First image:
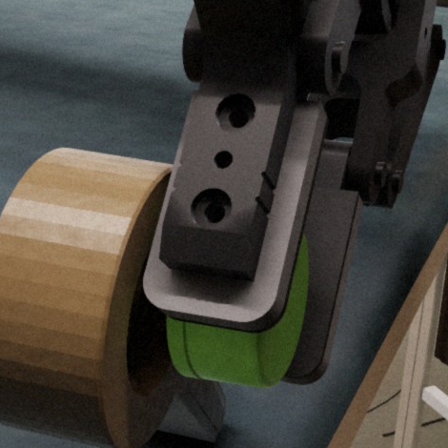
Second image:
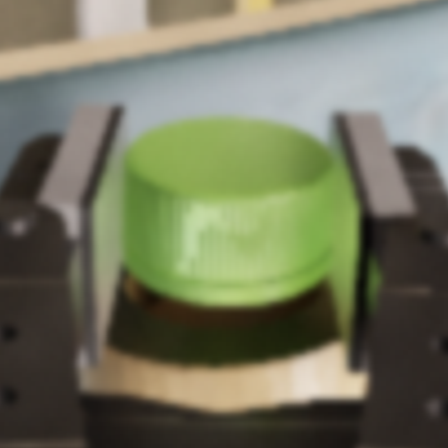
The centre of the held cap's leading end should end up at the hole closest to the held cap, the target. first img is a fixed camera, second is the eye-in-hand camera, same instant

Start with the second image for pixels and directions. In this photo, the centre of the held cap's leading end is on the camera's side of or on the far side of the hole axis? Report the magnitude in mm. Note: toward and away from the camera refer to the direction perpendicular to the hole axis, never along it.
Camera's side, 4.7 mm
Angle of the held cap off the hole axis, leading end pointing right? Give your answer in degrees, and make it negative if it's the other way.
-4.7
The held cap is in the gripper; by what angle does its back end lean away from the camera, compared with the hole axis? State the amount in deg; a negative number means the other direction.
-1.0
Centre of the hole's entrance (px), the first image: (160, 310)
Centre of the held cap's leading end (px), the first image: (200, 291)
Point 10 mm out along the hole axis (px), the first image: (214, 320)
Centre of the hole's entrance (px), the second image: (229, 275)
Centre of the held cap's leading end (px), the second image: (227, 252)
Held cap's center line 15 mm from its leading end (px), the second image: (229, 157)
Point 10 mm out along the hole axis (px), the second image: (224, 215)
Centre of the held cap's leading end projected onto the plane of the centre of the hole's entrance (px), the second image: (230, 290)
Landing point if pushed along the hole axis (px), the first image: (166, 284)
